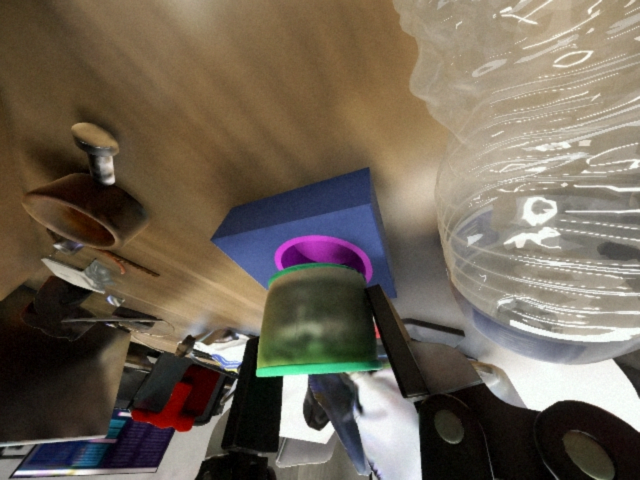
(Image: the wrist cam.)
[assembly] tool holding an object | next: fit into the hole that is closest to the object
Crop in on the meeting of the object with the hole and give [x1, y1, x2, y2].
[230, 180, 470, 420]
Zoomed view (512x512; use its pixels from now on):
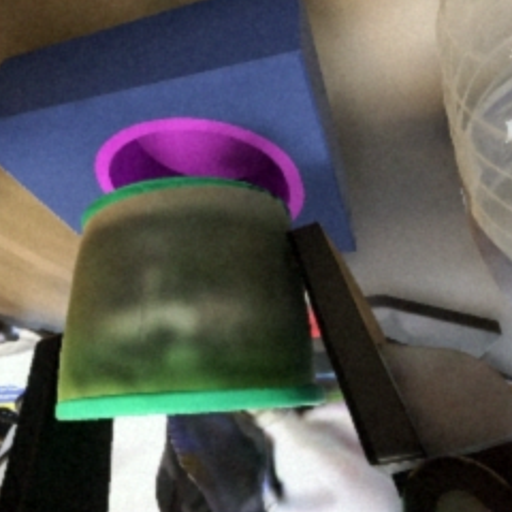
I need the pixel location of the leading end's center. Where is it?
[188, 227]
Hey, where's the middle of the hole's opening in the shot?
[199, 192]
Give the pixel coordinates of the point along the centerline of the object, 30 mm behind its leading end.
[193, 374]
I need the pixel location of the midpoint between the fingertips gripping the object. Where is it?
[190, 291]
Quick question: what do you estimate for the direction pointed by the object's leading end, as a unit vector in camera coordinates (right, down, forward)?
[-0.04, -0.81, 0.59]
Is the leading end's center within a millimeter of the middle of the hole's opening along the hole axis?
No
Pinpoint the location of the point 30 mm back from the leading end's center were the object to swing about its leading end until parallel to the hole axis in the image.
[165, 369]
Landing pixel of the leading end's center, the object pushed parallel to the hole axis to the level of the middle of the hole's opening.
[196, 172]
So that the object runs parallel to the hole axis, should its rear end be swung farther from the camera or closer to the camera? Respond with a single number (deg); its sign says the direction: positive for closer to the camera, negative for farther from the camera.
5
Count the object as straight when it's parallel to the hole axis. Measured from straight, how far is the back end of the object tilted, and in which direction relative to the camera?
5°, away from the camera
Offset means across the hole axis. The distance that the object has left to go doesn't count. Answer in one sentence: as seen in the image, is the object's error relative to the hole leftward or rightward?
Its error is leftward.
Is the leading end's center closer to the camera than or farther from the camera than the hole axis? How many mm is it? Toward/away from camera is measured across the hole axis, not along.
Closer, 9 mm
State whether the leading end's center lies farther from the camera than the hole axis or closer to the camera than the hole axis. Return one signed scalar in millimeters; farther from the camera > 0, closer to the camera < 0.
-9
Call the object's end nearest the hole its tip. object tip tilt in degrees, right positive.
-10
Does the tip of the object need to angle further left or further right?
Further right
